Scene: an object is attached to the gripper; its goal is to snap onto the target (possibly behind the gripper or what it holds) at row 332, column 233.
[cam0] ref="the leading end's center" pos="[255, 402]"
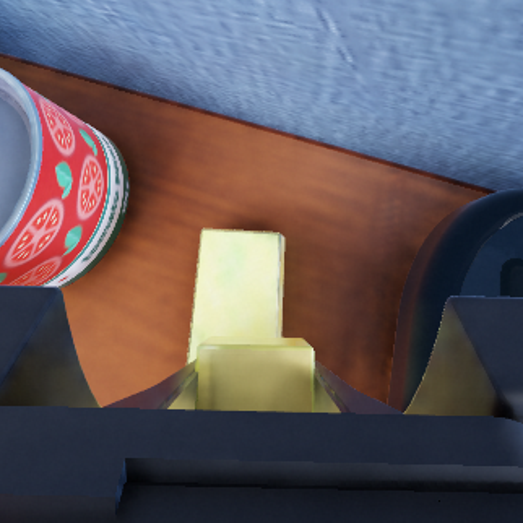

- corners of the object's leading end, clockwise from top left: [208, 336], [304, 336], [308, 477], [199, 478]

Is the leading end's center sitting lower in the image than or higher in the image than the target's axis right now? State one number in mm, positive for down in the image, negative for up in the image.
14.7
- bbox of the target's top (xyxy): [175, 227, 281, 459]
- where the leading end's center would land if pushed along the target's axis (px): [261, 389]
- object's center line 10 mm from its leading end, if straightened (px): [251, 412]

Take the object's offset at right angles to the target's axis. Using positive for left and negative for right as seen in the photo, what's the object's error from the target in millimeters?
-9.3 mm

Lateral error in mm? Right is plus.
9.3 mm

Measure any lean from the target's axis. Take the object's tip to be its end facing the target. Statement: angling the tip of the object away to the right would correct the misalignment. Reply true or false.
true

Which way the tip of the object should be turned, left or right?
It should be turned to the right.

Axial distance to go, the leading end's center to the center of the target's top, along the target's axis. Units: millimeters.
Can't tell exactly when looking along the axis: roughly 5 to 25 mm. A side view would settle it.

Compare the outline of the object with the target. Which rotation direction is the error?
Counterclockwise

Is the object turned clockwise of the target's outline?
No.
